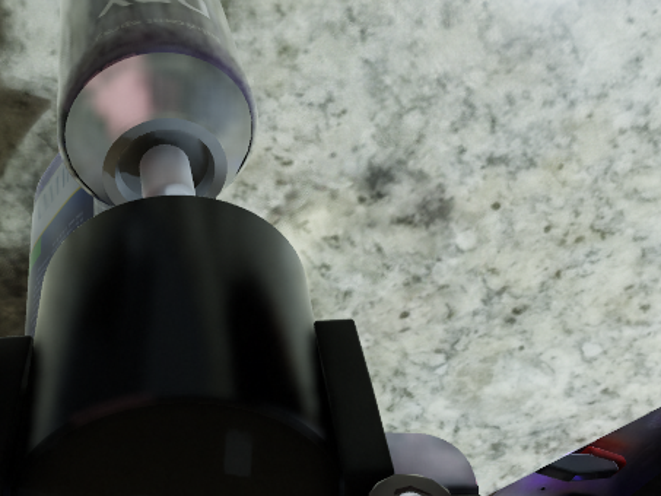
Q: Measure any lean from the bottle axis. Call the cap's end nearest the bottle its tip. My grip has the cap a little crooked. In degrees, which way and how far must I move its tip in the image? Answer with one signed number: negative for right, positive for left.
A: 5°
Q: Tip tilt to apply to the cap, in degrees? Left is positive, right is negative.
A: +5°
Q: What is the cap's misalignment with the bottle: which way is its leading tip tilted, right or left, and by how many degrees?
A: Right, 5 degrees
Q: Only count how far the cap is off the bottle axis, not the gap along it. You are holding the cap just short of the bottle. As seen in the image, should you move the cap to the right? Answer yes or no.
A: Yes
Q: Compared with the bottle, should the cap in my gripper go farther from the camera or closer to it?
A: It should go farther from the camera.
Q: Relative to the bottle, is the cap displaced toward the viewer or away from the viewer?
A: Toward the viewer
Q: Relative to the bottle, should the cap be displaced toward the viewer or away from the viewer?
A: Away from the viewer
